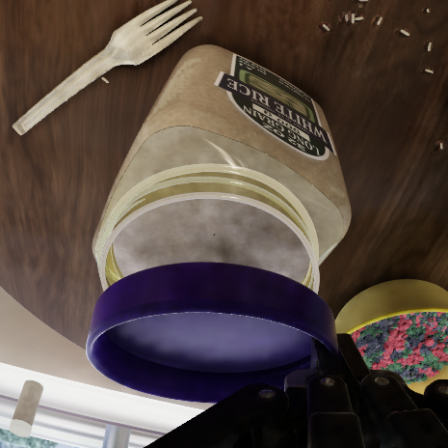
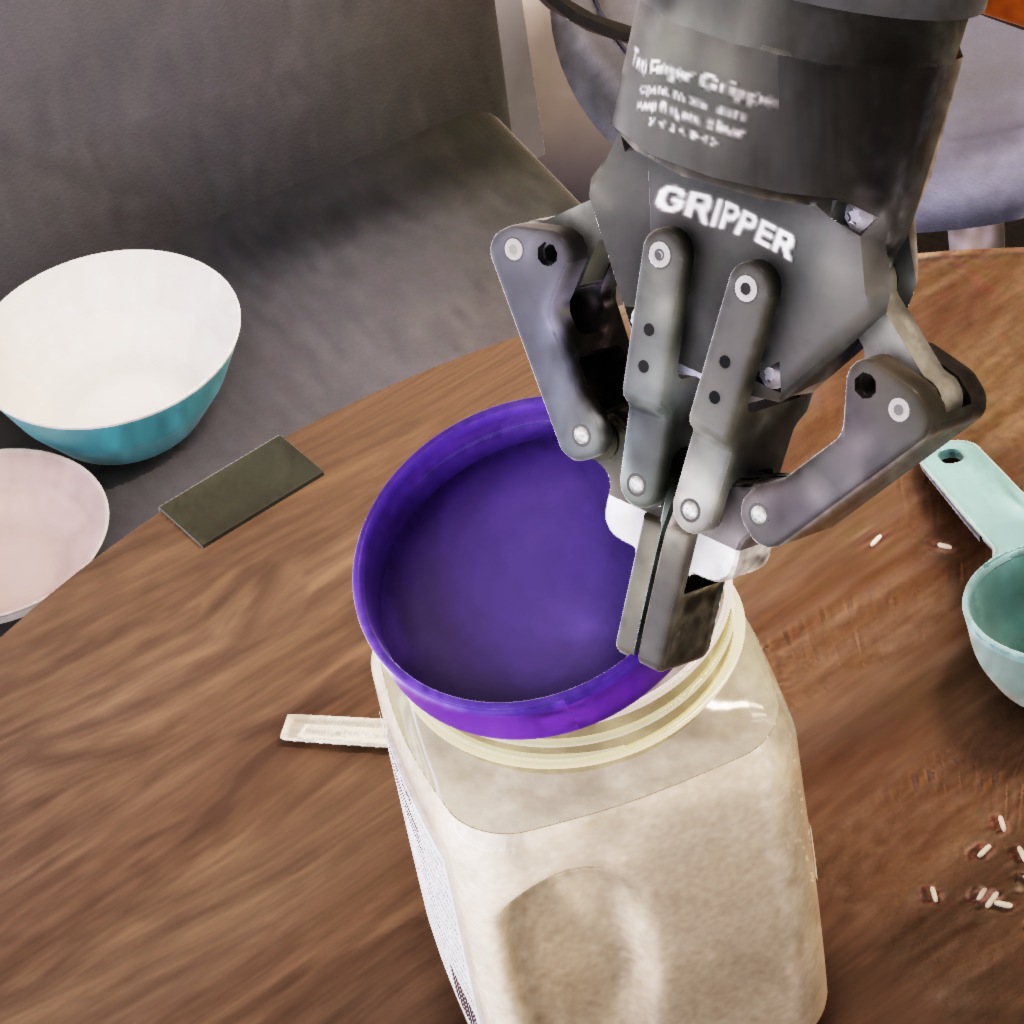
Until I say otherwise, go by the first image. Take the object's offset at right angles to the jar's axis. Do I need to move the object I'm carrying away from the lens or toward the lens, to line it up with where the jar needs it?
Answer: I need to move it toward the lens.
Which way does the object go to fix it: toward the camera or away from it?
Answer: Toward the camera, 7.6 mm.
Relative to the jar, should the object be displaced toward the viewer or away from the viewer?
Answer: Toward the viewer
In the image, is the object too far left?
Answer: No
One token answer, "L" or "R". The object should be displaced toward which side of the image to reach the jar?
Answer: L
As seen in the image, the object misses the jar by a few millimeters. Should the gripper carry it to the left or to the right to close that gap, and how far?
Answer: To the left, 4.2 mm
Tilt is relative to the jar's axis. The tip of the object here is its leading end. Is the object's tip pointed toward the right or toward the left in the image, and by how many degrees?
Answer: Toward the left, 2°
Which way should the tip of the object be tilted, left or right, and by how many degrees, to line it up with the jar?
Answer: Right, 2 degrees
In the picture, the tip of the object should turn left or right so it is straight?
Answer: right
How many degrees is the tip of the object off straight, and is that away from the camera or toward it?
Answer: 14°, toward the camera
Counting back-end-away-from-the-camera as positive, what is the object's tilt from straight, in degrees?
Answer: 14 degrees
